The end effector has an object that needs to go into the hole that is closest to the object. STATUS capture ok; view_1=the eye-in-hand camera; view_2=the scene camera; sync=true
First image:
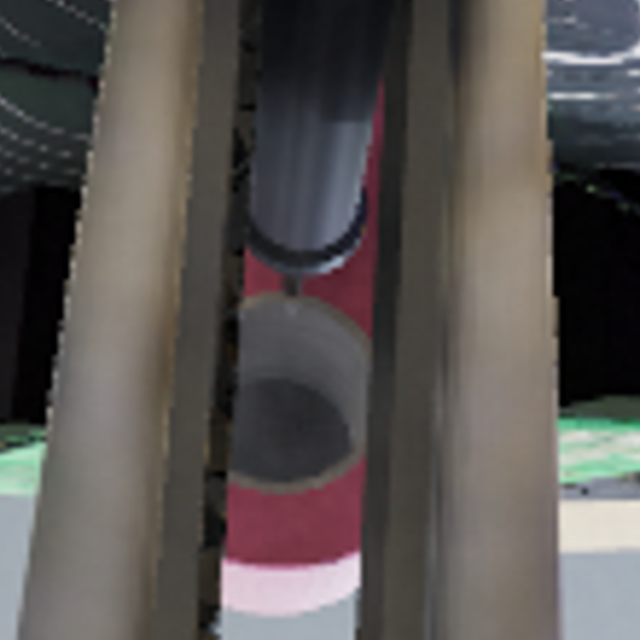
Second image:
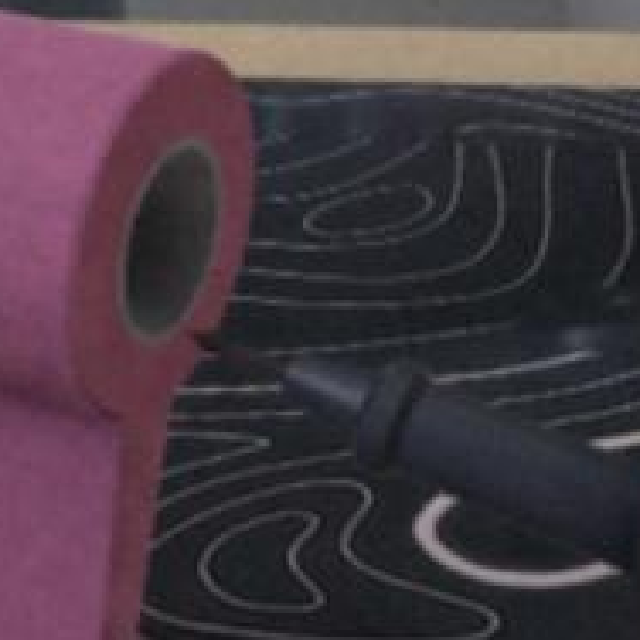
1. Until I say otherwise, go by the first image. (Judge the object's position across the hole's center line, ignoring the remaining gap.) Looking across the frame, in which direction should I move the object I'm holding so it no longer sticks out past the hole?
To the left.
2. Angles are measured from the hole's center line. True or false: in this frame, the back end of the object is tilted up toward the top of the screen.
True
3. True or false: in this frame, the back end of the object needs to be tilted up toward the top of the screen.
False
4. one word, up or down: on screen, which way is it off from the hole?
up
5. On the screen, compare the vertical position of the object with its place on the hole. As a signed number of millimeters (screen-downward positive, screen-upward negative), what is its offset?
-8.2 mm
